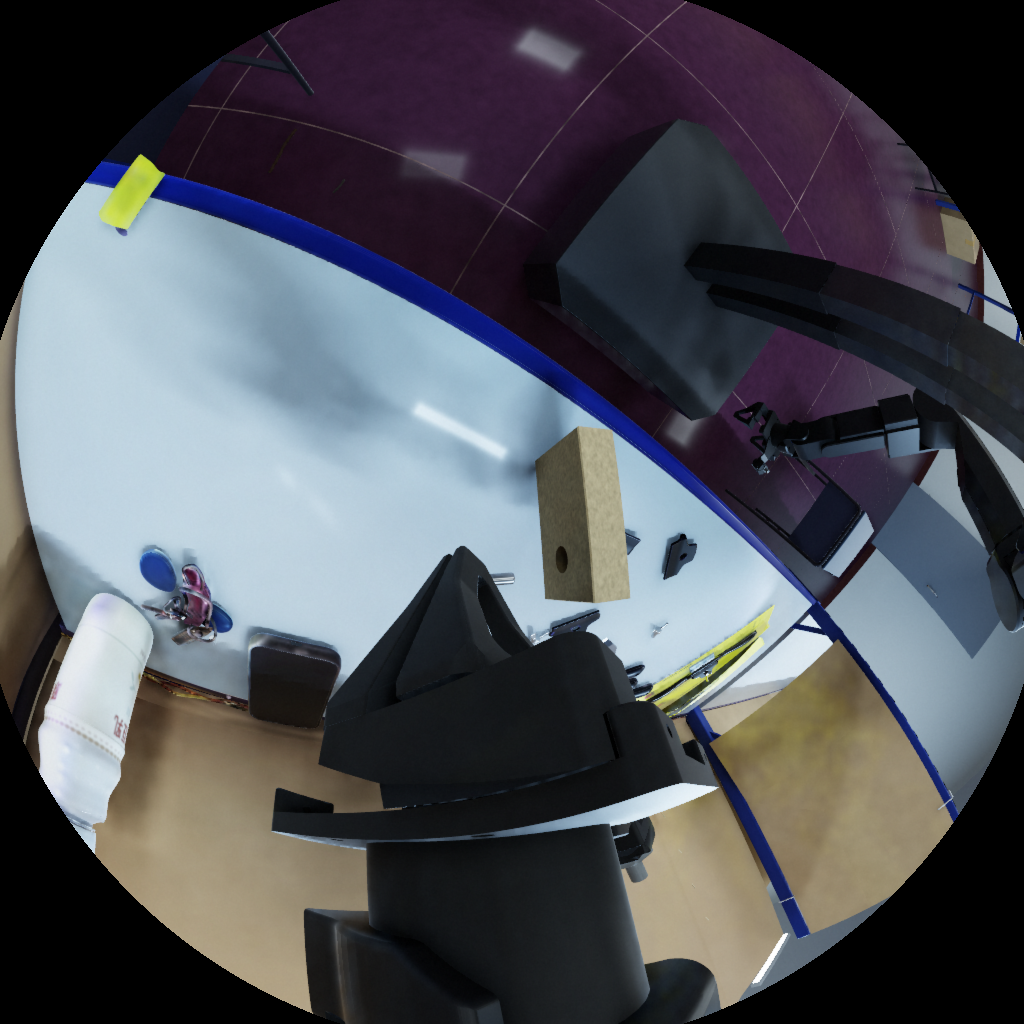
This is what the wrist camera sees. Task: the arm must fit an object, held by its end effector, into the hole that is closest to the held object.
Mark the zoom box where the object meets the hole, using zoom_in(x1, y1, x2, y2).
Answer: zoom_in(480, 490, 650, 660)
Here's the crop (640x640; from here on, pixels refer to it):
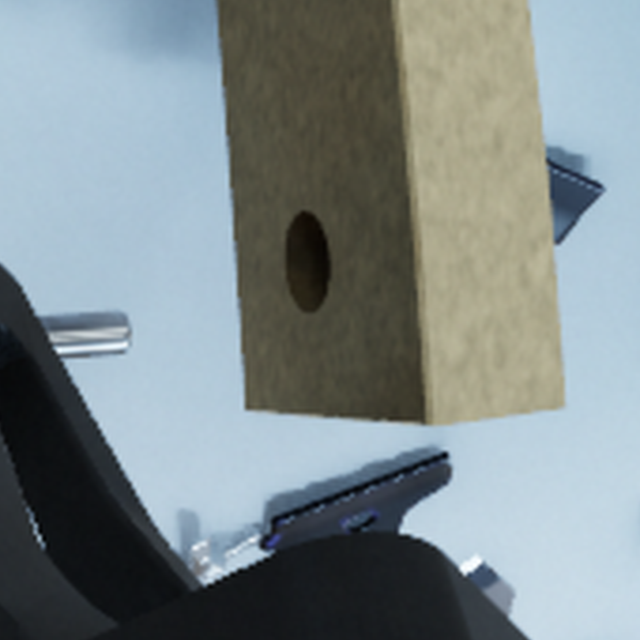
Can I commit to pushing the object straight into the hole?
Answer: Not yet. Swing the object's rear end 3° toward the camera, pivoting on its leading end. Shift the object 6.8 mm up in the image and 12.1 mm away from the camera. Then slide it straight in.
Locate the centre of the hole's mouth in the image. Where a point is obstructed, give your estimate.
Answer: [306, 262]
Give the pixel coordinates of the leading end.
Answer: [127, 331]
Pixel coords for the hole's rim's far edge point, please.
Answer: [284, 264]
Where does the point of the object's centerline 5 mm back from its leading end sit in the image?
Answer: [82, 335]
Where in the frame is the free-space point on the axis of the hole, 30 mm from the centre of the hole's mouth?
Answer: [76, 274]
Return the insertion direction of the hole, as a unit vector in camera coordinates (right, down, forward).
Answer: [0.95, 0.00, 0.32]
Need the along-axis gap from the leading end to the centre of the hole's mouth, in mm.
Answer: 28.2 mm
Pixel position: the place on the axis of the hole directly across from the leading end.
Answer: [90, 274]
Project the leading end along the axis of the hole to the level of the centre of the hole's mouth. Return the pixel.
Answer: [355, 314]
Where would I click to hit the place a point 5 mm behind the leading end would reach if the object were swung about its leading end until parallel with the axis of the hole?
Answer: [83, 334]
